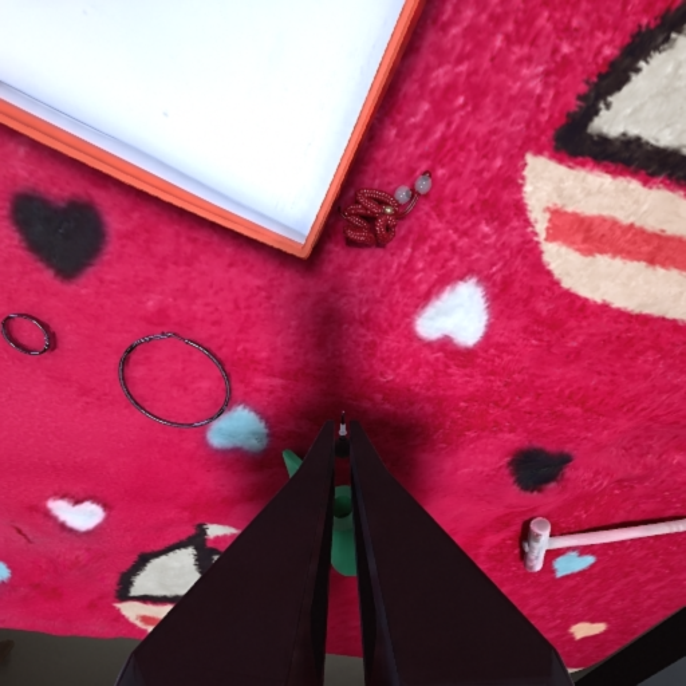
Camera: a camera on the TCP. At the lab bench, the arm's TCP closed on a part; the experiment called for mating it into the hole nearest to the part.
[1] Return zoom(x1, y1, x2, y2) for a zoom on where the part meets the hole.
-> zoom(280, 380, 460, 560)
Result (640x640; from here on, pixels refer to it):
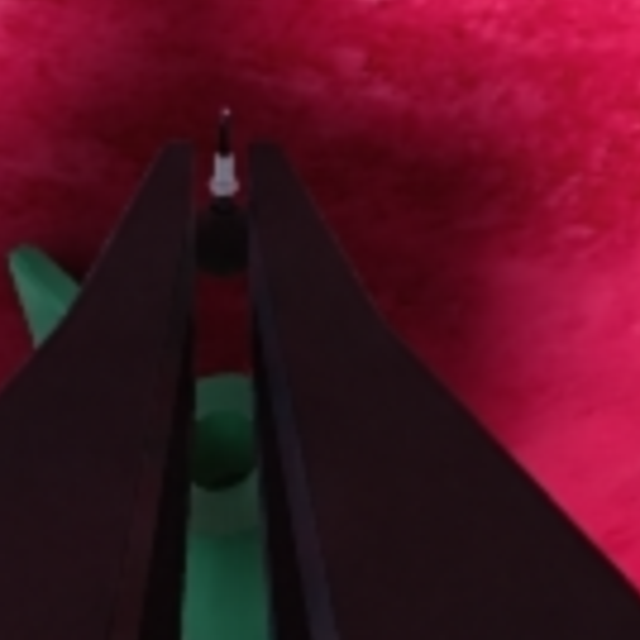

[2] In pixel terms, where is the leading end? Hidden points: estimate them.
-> (221, 272)

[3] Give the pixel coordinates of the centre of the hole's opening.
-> (220, 449)

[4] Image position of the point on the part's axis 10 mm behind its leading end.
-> (223, 182)

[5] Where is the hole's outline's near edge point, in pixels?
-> (228, 489)

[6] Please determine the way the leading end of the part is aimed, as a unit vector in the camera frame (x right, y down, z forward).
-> [-0.02, 0.99, 0.15]

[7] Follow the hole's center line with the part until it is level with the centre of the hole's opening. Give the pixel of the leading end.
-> (255, 439)

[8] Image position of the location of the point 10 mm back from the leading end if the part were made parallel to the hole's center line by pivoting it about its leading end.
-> (206, 198)

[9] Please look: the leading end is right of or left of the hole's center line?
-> Right

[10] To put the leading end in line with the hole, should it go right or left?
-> Left

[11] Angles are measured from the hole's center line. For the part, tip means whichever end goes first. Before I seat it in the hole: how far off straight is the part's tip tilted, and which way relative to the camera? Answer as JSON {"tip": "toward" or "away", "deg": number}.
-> {"tip": "toward", "deg": 13}
